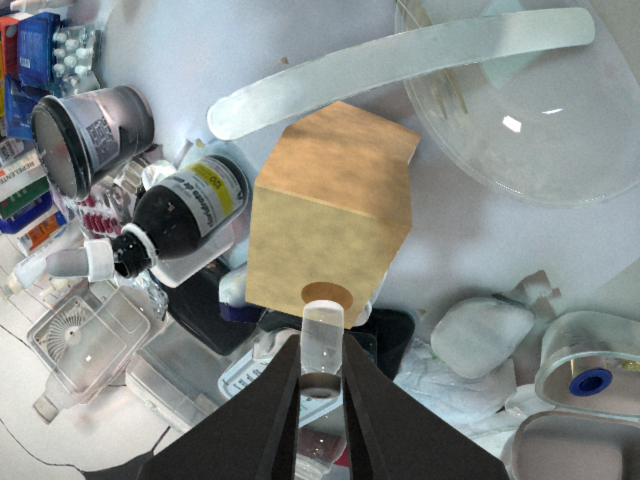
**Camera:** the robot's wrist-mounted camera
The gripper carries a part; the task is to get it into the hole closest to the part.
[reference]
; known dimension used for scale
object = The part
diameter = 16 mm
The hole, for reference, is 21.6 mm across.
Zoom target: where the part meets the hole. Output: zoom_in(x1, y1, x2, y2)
zoom_in(270, 260, 430, 420)
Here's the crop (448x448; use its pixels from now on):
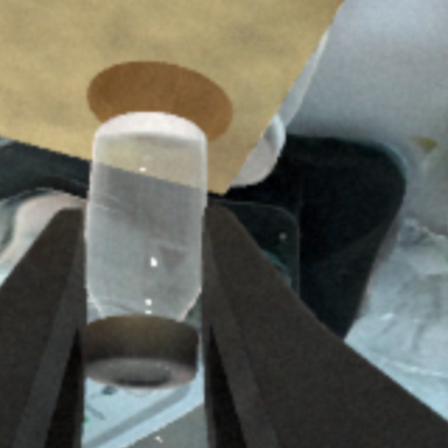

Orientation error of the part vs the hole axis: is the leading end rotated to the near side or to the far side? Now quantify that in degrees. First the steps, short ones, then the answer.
Leading end at [150, 143]
30 mm back along its center line: [140, 343]
If it were straight, that would be at [111, 340]
The difference has a component of 0.9 px to the near side
At about 2.65 px/mm, that's 0.9 / 2.65 = 0.3 mm
Its tail end leans asin(0.3 / 30) = 1° that way, so its leading end points to the far side
Answer: far side, 1 degree

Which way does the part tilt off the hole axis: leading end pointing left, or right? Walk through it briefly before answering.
Leading end at [150, 143]
30 mm back along its center line: [140, 343]
If it were straight, that would be at [111, 340]
The difference has a component of 28.7 px right
At about 8.07 px/mm, that's 28.7 / 8.07 = 3.6 mm
Its tail end leans asin(3.6 / 30) = 7° that way, so its leading end points left
Answer: left
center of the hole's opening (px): [159, 107]
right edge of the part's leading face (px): [206, 148]
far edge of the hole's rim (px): [152, 145]
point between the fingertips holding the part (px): [143, 244]
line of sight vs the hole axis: 55 degrees
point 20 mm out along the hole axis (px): [136, 227]
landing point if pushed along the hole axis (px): [157, 107]
